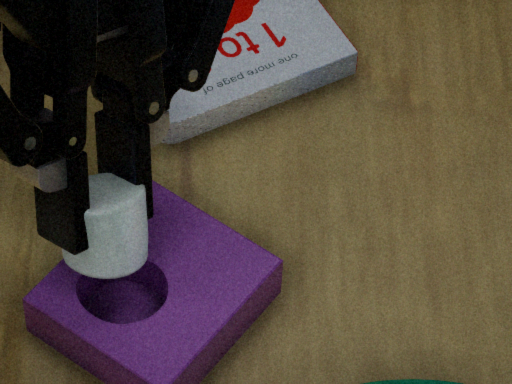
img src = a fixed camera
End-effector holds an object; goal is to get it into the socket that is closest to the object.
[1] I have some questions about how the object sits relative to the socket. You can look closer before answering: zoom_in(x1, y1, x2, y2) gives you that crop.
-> zoom_in(20, 134, 270, 384)
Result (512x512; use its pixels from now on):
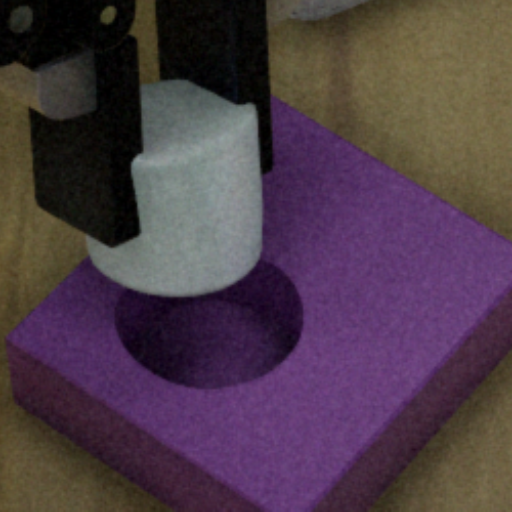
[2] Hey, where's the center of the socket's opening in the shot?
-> [208, 317]
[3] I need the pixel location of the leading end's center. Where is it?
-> [176, 261]
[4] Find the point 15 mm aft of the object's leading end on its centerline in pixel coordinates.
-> [172, 186]
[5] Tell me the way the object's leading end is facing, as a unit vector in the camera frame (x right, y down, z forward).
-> [0.00, 0.87, 0.50]
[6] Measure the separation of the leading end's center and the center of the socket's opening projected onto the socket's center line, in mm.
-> 6.4
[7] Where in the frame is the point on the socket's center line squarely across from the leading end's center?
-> [207, 295]
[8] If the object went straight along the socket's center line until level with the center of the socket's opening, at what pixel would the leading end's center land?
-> [178, 283]
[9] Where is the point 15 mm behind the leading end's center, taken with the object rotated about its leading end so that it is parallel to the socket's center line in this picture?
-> [173, 209]
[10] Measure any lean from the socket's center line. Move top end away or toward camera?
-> toward
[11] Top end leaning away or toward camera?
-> away
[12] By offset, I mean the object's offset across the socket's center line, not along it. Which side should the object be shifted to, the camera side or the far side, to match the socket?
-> The camera side, 7.6 mm.
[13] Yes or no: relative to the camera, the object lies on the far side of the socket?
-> Yes
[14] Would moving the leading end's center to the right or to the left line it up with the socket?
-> right
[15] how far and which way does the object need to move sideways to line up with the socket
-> 4.9 mm right
